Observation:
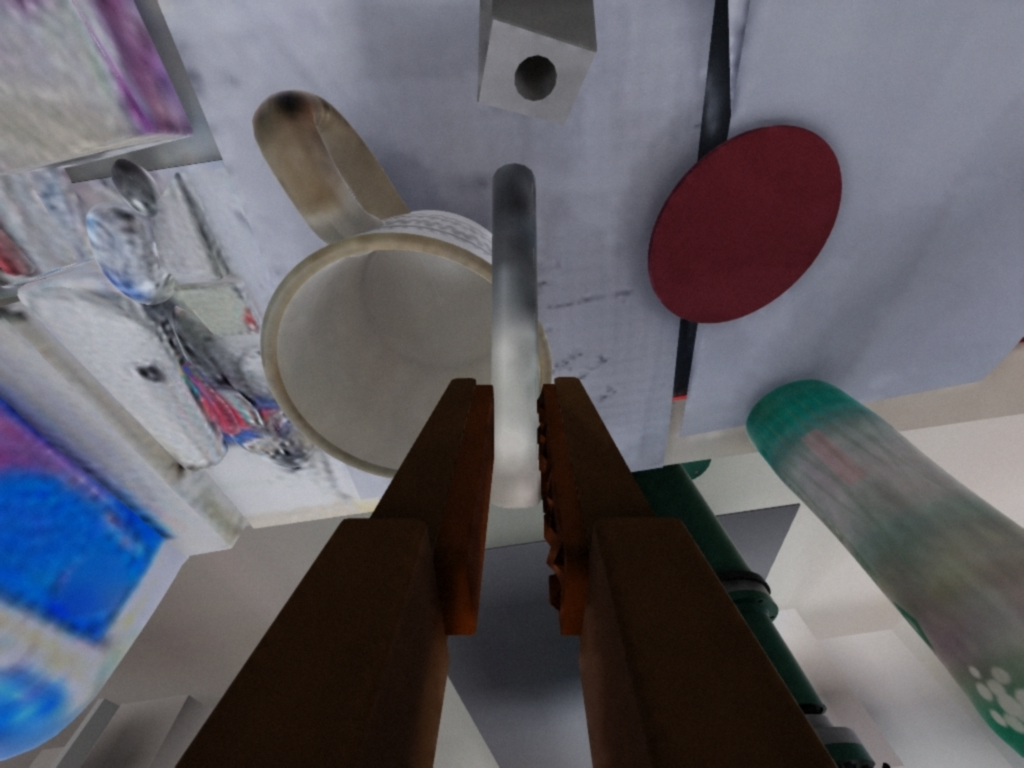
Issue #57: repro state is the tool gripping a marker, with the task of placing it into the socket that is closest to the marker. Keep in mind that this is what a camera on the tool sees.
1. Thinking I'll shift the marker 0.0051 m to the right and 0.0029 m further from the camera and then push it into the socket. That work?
Not yet. Tilt the marker's back end 4° nearer to the camera, pivoting on its leading end. Then make that move, and push it straight in.

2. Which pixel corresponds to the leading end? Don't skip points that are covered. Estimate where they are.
(513, 177)

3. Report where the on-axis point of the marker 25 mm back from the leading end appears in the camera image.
(514, 291)

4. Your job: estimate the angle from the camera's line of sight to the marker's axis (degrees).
51

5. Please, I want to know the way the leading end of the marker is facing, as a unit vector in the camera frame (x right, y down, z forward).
[0.00, -0.99, 0.16]

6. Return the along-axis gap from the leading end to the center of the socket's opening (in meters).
0.0300

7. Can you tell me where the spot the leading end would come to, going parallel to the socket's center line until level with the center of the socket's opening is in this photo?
(513, 67)
